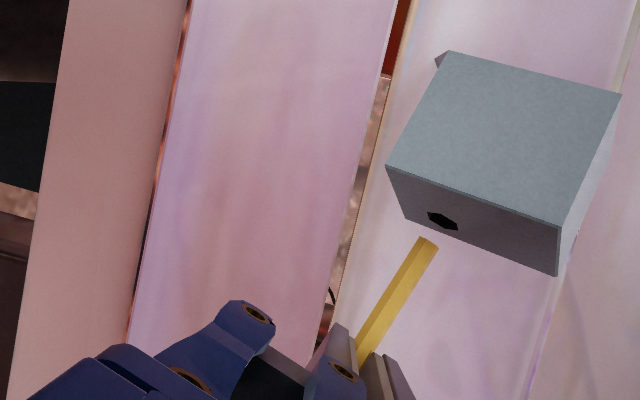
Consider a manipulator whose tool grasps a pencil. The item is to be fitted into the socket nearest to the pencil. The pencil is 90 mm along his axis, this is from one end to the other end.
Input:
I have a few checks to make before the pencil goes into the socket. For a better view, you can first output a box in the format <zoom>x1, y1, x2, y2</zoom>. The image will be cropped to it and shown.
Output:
<zoom>330, 170, 500, 340</zoom>
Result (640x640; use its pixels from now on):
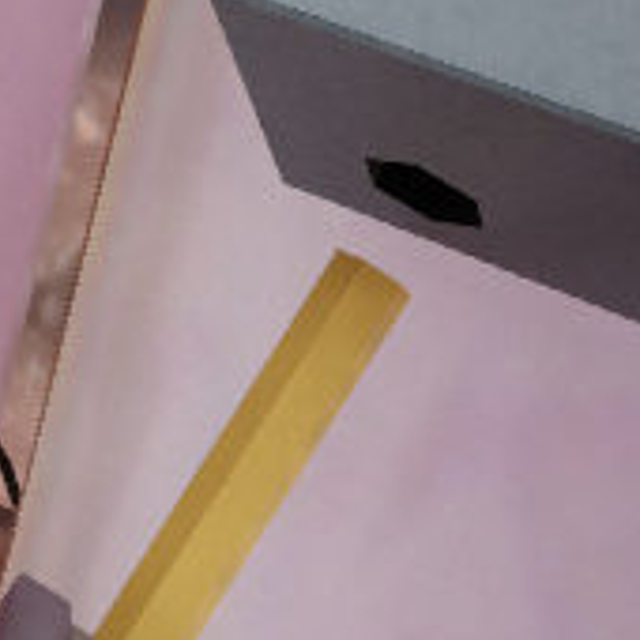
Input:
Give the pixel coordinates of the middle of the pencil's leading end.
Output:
[374, 272]
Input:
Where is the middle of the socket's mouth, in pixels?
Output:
[423, 193]
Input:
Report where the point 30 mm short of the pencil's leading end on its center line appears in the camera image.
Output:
[152, 624]
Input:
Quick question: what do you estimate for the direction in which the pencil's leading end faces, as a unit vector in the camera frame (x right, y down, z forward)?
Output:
[0.54, -0.84, 0.08]
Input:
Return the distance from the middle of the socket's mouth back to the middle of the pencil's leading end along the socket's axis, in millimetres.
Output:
6.1 mm
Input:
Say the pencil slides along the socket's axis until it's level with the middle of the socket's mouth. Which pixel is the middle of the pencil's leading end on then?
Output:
[411, 200]
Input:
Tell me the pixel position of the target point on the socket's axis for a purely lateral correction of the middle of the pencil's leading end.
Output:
[386, 265]
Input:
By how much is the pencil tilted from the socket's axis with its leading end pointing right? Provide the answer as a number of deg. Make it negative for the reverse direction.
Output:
+5
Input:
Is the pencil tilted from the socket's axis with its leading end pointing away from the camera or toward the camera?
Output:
Toward
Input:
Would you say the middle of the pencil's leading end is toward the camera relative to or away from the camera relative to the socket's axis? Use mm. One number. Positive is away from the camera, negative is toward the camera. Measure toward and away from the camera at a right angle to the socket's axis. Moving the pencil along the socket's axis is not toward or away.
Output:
+2.7
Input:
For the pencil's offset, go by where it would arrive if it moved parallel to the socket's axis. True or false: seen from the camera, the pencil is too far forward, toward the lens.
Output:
False
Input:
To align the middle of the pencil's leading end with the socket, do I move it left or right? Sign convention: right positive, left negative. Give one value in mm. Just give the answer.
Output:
+0.5
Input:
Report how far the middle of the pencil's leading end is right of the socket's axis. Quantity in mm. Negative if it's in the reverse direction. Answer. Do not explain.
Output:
-0.5
